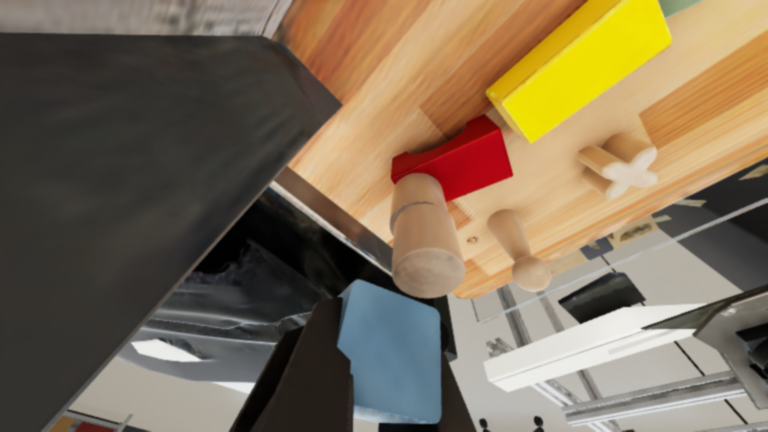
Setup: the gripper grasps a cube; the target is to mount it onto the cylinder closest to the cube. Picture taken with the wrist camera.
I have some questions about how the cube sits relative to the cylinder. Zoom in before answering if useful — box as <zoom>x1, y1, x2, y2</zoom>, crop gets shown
<zoom>210, 182, 460, 432</zoom>
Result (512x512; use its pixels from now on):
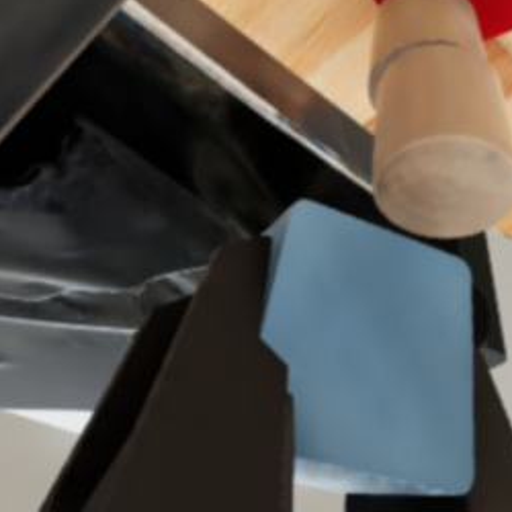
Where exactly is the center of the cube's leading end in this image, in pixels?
x=343, y=259
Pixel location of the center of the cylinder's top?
x=446, y=194
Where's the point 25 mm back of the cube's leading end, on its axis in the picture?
x=313, y=441
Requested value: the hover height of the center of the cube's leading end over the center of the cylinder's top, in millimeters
15.6 mm
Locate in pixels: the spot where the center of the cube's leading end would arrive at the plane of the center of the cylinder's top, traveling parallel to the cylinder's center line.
x=349, y=187
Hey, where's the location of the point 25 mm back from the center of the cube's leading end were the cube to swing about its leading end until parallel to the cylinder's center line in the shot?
x=326, y=431
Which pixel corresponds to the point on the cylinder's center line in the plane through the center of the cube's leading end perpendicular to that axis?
x=454, y=267
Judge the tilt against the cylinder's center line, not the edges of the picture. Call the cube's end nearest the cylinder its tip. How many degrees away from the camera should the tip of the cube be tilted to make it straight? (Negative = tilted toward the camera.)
11°
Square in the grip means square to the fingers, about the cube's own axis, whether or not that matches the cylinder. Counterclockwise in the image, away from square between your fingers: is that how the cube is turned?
Yes
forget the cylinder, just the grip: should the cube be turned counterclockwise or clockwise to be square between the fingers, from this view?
clockwise
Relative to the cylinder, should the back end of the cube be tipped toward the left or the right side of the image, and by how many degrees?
Toward the right side, 5 degrees
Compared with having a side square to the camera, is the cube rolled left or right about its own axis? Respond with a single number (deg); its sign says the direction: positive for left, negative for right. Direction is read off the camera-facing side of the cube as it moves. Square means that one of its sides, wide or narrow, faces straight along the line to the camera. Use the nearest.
-23
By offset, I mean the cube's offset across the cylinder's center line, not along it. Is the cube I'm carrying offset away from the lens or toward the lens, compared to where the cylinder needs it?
It's offset toward the lens.
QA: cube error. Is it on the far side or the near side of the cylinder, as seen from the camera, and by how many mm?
Near side, 1.5 mm
